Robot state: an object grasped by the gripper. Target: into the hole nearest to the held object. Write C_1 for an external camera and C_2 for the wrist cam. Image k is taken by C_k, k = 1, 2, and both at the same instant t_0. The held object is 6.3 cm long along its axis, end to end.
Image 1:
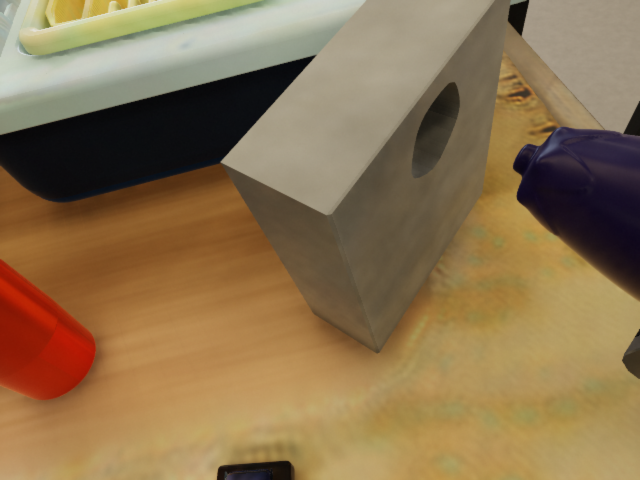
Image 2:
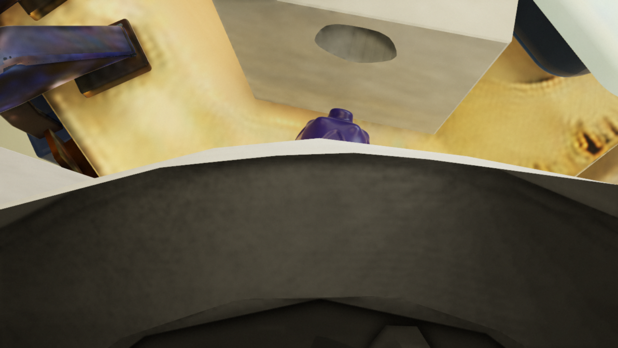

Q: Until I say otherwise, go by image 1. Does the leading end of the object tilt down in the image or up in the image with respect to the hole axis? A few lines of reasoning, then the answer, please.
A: Leading end at (517, 155)
20 mm back along its center line: (601, 192)
If it were straight, that would be at (605, 185)
The difference has a component of 8.0 px down in the image
At about 4.71 px/mm, that's 8.0 / 4.71 = 1.7 mm
Its back end leans asin(1.7 / 20) = 5° that way, so its leading end points up in the image
=> Up
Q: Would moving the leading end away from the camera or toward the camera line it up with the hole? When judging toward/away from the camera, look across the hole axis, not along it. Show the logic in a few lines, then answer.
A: Image 1: leading end at (517, 155), hole at (436, 132)
Image 2: leading end at (342, 109), hole at (355, 45)
Let g be the gap along the axis, d the offset away from image 1's camera, and s the offset downward in image 1
s ≈ -1.4 mm
In image 1 it looks 19.9 mm out along the axis: 0.95 g + 0.32 d = 19.9
In image 2 it looks 0.2 mm across the axis (right is positive): 0.65 d - 0.76 s = 0.2
Solving: g = 21.4 mm, d = -1.3 mm
=> Away
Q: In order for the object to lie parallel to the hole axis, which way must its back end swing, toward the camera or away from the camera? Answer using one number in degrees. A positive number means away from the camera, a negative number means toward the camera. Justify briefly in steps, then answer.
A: If it were straight, the object would be seen about 80° from end-on
It's seen about 85° from end-on
Its back end leans 85 - 80 = 5° away from the camera, so its leading end points toward the camera
=> -5
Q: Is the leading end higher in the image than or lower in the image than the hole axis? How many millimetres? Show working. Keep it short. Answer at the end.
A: Leading end at (517, 155), hole at (436, 132)
Gap along the axis ≈ 21.5 mm
Pushed straight in, it lands at (436, 127)
Its miss has a component of 5.6 px up in the image
Scale that way ≈ 3.97 px/mm
Offset = 5.6 / 3.97 = 1.4 mm
=> Higher, 1.4 mm
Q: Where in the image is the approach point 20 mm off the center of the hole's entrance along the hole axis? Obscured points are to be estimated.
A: (509, 158)
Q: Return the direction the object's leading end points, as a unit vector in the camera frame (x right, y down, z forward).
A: [-0.80, -0.49, 0.35]
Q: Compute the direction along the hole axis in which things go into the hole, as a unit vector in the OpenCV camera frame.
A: [-0.79, -0.42, 0.44]
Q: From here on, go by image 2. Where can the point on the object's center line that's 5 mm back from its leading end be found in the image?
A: (338, 125)
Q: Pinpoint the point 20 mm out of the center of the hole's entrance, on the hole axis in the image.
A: (342, 106)
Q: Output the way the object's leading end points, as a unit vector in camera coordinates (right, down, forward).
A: [0.23, -0.97, 0.05]
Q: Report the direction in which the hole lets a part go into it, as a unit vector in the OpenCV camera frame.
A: [0.21, -0.96, 0.16]
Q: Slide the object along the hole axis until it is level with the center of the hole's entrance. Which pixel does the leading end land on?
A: (356, 42)
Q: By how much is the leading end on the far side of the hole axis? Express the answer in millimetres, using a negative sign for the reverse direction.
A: -1.9
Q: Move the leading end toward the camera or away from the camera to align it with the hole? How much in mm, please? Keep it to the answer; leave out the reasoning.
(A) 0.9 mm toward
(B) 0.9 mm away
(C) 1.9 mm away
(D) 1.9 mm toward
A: C
